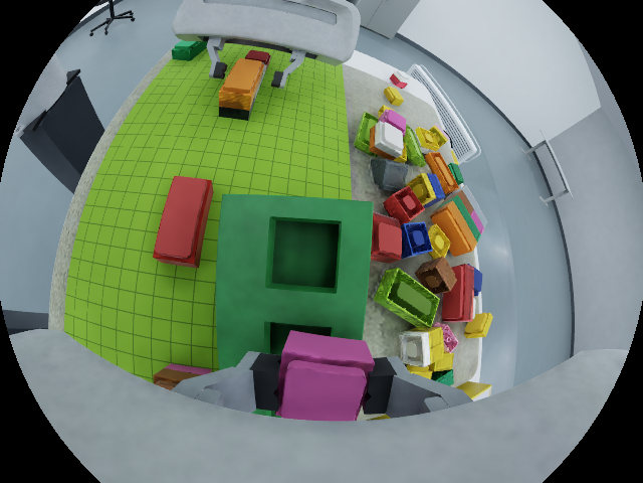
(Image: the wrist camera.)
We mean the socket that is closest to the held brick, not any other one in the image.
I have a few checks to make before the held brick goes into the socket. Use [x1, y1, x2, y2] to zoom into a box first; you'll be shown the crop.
[220, 250, 430, 460]
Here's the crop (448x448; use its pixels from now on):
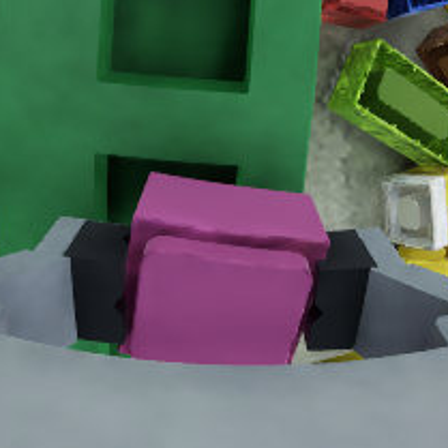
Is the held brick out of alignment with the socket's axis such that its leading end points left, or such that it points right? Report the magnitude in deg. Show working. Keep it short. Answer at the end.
Leading end at (218, 251)
20 mm back along its center line: (217, 310)
If it were straight, that would be at (218, 308)
The difference has a component of 1.5 px left
At about 6.03 px/mm, that's 1.5 / 6.03 = 0.2 mm
Its back end leans asin(0.2 / 20) = 1° that way, so its leading end points right
Answer: Right, 1°
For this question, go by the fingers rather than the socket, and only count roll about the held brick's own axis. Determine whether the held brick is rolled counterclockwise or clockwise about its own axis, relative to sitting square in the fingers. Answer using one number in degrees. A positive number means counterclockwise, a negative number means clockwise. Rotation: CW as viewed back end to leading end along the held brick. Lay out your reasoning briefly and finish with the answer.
Across its leading end, its midline runs from (141, 238) to (294, 259)
Square in the fingers, that would run from (140, 246) to (296, 252)
So it's rolled about 7° clockwise
Answer: -7
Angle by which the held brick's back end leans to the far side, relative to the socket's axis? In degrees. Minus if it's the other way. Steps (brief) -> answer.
If it were straight, the held brick would be seen about 30° from end-on
It's seen about 32° from end-on
Its back end leans 32 - 30 = 2° to the far side, so its leading end points to the near side
Answer: 2
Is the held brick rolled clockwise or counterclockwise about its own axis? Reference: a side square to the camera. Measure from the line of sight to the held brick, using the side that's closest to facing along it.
Clockwise
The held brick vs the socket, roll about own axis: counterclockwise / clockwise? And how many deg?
Clockwise, 5°
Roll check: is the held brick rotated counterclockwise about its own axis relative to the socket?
No
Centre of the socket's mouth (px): (164, 225)
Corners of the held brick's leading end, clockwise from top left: (150, 171), (311, 193), (278, 316), (133, 296)
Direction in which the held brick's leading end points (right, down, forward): [0.01, 0.00, 1.00]
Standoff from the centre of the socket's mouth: 11.0 mm
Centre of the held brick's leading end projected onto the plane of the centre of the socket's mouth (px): (218, 227)
